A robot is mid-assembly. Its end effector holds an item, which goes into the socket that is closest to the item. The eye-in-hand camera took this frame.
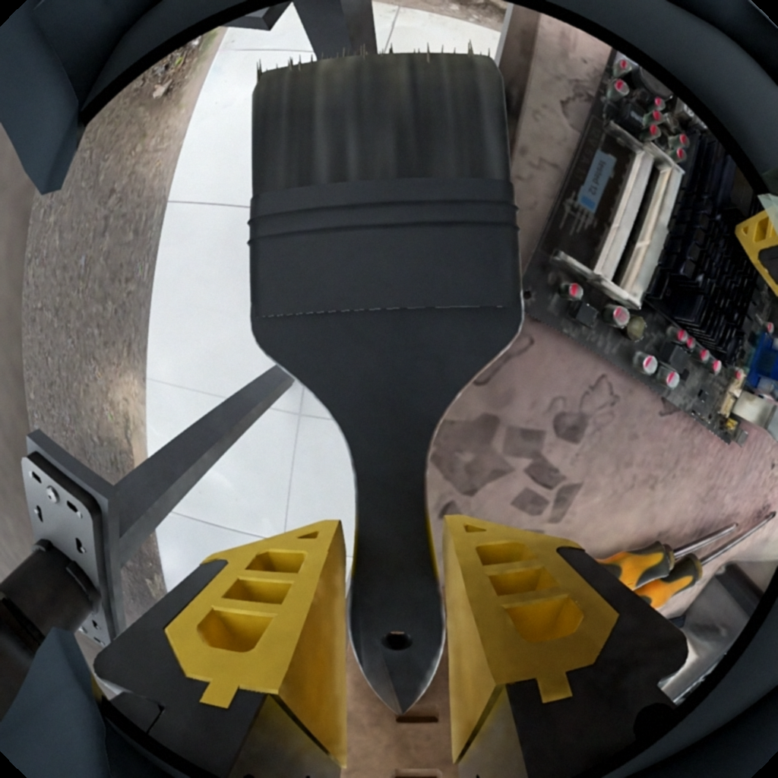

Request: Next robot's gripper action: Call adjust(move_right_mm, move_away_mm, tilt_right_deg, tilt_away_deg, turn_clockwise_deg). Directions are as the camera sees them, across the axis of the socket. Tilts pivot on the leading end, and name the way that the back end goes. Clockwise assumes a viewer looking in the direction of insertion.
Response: adjust(6.8, 0.8, 0, -7, 1)
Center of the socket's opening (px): (417, 713)
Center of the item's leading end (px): (400, 711)
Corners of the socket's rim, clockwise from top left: (394, 704), (440, 703), (440, 722), (393, 722)
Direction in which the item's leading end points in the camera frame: [0.04, 0.99, 0.17]
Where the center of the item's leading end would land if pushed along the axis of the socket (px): (400, 715)
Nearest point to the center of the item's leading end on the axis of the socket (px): (417, 709)
